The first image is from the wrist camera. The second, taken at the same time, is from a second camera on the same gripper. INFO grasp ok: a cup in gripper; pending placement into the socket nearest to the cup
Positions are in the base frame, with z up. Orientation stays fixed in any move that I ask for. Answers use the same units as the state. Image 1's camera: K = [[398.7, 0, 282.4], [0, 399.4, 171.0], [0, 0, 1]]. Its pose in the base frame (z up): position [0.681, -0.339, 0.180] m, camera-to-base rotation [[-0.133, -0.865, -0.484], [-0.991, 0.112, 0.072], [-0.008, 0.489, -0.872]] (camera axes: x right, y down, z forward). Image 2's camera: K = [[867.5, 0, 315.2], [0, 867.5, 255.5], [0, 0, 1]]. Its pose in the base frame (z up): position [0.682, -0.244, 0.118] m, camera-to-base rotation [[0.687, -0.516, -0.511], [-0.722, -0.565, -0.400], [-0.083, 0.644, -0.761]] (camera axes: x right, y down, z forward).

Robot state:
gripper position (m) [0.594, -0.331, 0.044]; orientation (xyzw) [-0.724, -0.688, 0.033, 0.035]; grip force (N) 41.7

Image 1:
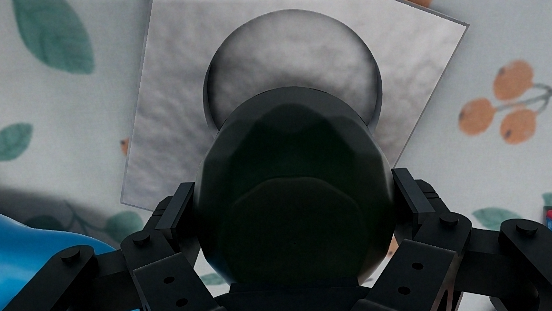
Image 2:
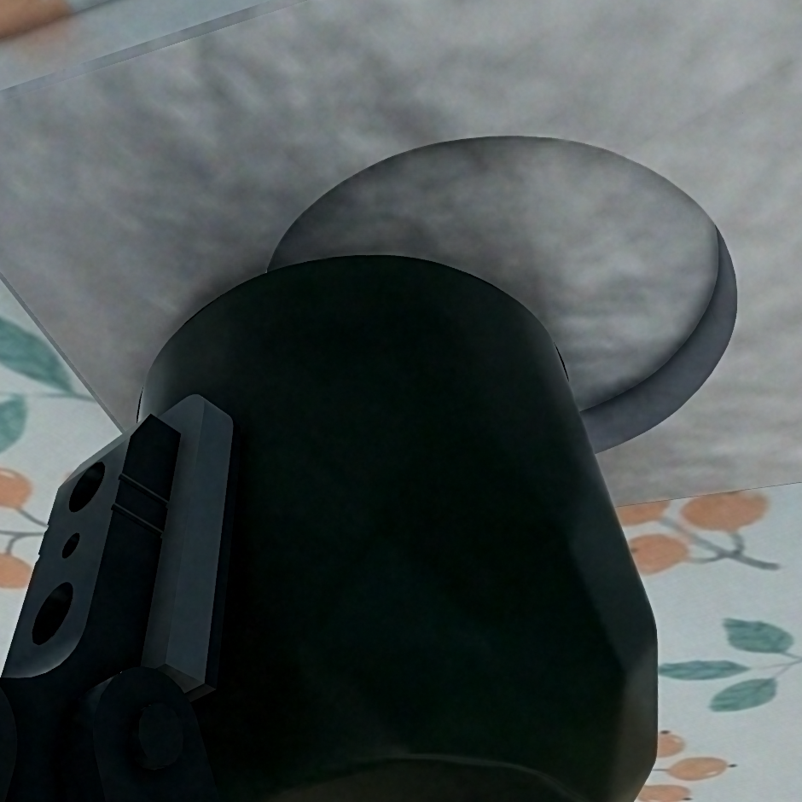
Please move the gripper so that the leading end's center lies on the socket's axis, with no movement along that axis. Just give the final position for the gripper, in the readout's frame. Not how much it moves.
[0.623, -0.334, 0.044]
